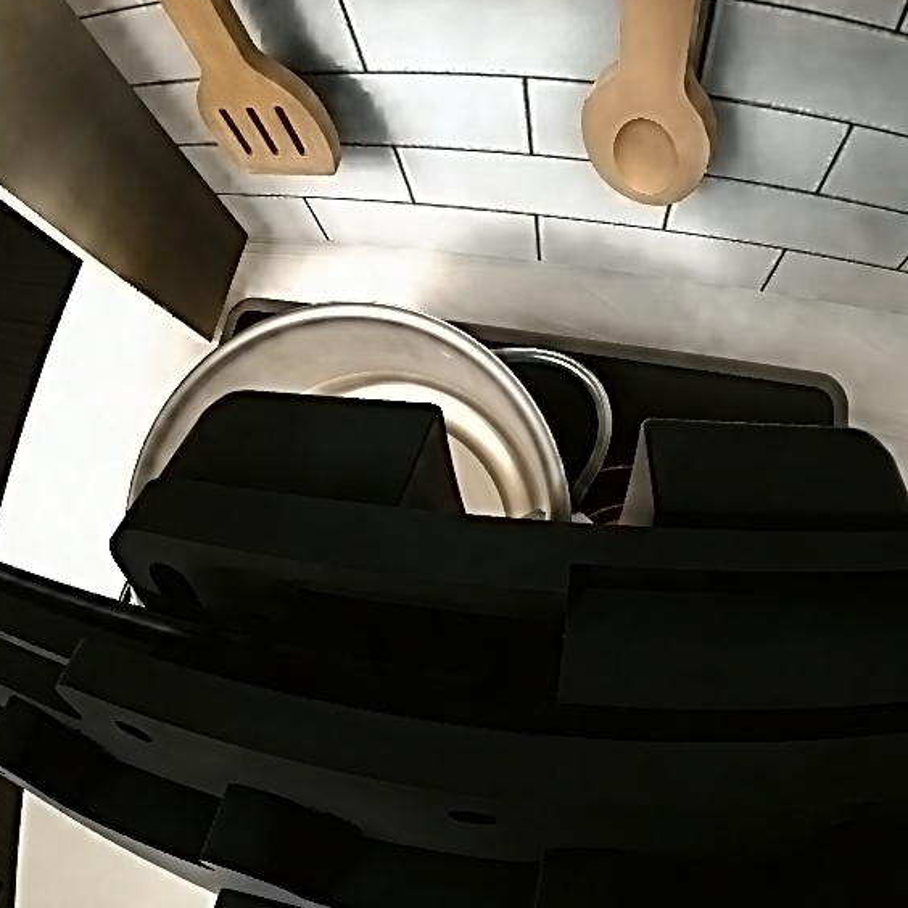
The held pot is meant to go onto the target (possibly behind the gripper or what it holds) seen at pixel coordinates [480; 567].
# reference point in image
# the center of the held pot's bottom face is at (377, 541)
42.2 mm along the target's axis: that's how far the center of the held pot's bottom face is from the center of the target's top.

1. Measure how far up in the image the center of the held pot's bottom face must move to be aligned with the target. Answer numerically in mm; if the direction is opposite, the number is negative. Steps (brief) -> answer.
Leading end at (377, 541), target at (480, 567)
Gap along the axis ≈ 42.2 mm
Pushed straight on, it lands at (407, 551)
Its miss has a component of 17.2 px up in the image
Scale that way ≈ 2.6 px/mm
Offset = 17.2 / 2.6 = 6.6 mm
Answer: -6.6

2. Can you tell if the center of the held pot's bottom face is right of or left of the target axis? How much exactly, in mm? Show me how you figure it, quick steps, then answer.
Leading end at (377, 541), target at (480, 567)
Gap along the axis ≈ 42.2 mm
Pushed straight on, it lands at (407, 551)
Its miss has a component of 73.4 px left
Scale that way ≈ 2.6 px/mm
Offset = 73.4 / 2.6 = 28.2 mm
Answer: 28.2 mm left

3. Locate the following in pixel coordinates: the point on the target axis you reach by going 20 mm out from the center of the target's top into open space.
(473, 565)
